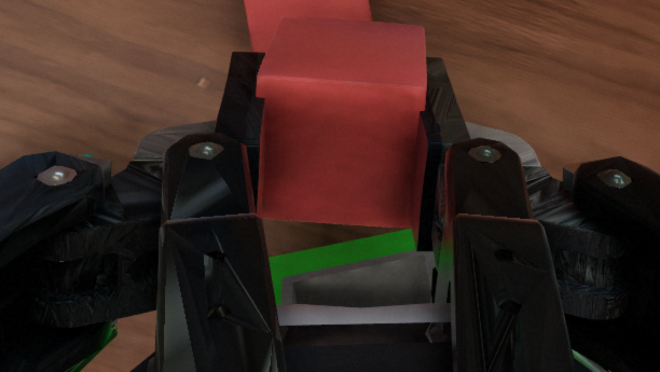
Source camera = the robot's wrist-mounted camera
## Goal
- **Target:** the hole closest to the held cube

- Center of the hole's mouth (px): (363, 314)
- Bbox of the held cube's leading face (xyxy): [250, 138, 412, 230]
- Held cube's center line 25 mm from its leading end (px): (346, 63)
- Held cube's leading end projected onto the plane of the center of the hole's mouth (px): (363, 309)
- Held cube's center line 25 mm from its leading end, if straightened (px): (316, 64)
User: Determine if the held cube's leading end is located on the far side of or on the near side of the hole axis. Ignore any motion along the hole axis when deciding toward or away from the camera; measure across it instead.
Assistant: Far side
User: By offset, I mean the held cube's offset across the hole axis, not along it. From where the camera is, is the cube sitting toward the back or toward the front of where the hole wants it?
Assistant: back
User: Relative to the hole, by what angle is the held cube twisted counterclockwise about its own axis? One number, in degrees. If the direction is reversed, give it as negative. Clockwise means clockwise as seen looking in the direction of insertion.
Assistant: -6.8
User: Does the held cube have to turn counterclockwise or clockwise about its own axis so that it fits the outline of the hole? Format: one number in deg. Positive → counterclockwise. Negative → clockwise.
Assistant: 6.8
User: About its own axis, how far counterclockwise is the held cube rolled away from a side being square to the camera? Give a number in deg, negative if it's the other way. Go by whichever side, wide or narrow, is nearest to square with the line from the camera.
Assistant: -2.6
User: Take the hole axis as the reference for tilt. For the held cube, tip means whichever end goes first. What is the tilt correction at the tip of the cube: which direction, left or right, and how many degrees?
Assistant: Right, 12.9°
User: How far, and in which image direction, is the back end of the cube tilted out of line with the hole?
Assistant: 12.9° to the right
